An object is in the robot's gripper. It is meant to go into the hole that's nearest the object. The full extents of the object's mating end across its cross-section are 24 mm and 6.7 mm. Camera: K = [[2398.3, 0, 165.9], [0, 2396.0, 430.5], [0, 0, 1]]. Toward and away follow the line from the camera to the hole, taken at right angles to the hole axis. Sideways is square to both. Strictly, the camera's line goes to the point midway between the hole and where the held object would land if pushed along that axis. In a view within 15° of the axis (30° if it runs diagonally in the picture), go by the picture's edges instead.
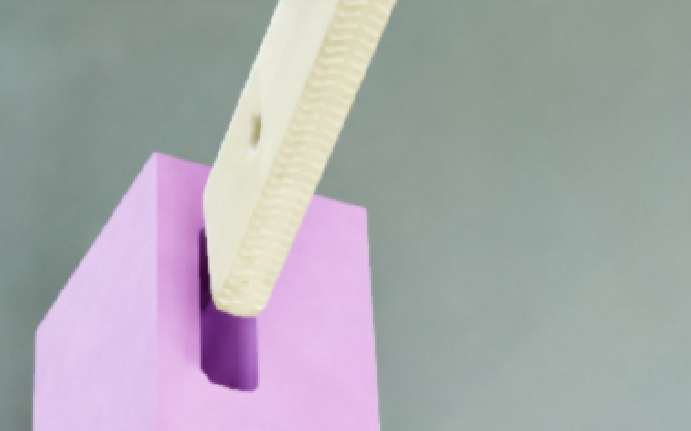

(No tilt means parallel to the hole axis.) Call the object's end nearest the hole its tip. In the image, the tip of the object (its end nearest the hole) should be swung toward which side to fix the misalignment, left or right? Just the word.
left
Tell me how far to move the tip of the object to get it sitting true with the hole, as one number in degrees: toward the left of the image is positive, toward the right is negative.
10.0°
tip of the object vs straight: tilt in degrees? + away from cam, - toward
-7.3°
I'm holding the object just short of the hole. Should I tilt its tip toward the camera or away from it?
Away from the camera.
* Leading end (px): [227, 261]
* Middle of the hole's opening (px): [228, 307]
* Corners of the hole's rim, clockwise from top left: [198, 221], [254, 236], [258, 395], [200, 381]
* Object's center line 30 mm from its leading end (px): [308, 79]
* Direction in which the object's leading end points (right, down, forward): [-0.30, 0.67, 0.68]
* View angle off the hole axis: 42.5°
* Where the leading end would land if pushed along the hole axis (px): [200, 297]
